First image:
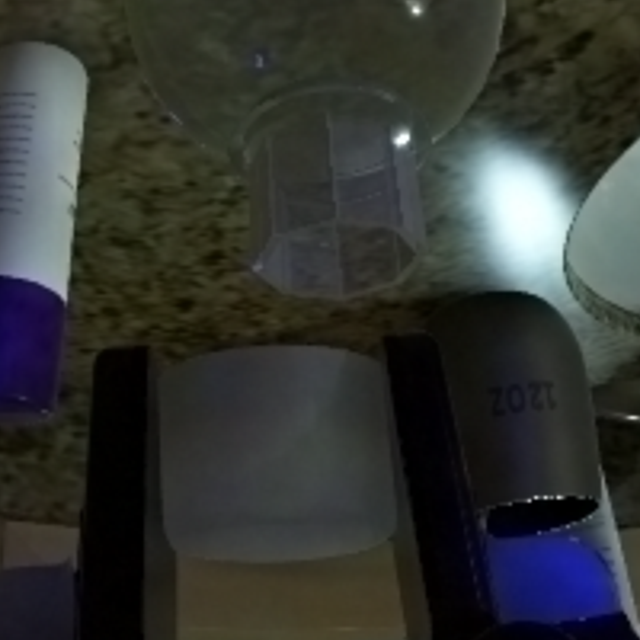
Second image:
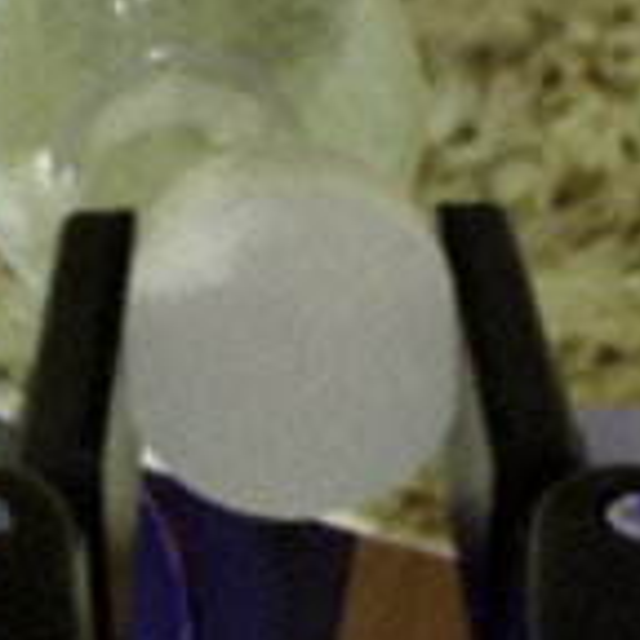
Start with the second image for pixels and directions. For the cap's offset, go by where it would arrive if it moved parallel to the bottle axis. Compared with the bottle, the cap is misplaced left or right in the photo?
Right
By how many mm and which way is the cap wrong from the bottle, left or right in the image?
9.6 mm right
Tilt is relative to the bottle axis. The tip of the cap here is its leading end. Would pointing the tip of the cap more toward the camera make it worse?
No
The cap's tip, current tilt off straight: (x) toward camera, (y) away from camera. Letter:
y
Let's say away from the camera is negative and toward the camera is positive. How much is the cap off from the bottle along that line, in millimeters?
-2.4 mm
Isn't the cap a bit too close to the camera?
No
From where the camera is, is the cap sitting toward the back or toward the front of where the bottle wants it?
back
